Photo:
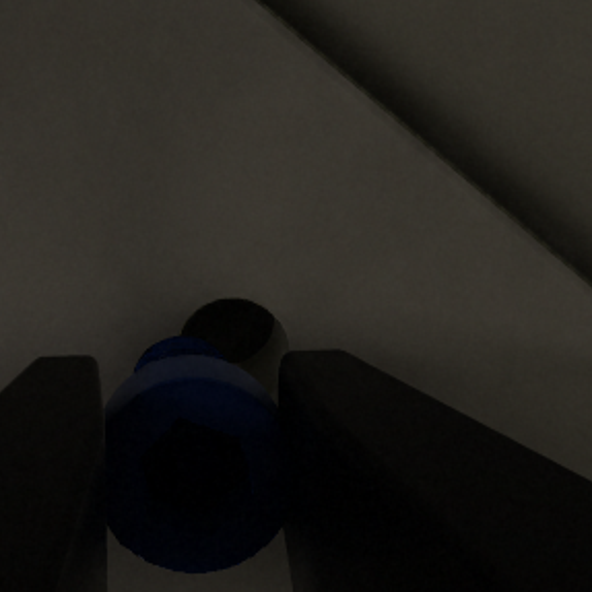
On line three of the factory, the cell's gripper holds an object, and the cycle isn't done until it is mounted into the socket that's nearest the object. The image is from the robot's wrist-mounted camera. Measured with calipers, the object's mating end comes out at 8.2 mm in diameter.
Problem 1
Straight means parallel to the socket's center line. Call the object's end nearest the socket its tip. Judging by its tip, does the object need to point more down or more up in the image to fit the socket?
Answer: up

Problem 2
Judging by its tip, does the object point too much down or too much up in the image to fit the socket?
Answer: down

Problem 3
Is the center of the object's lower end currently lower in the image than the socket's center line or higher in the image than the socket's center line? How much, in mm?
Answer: lower, 2 mm

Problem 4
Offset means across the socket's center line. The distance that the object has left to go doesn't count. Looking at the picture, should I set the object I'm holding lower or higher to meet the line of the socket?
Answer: higher

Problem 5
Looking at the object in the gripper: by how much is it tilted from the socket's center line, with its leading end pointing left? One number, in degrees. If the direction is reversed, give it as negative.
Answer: 0
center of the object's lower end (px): x=182, y=384
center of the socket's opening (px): x=232, y=353
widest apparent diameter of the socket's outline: 111 px
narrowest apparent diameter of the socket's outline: 106 px
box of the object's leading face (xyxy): [131, 333, 234, 434]
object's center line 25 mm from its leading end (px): x=192, y=464
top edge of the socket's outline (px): x=233, y=298
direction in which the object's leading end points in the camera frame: [0.08, -0.13, 0.99]

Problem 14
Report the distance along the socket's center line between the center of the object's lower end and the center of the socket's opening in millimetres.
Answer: Unclear from nearly end-on: roughly 0 to 7 mm. A side view would help.
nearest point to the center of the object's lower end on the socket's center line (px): x=233, y=359
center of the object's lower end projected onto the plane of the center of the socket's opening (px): x=181, y=377
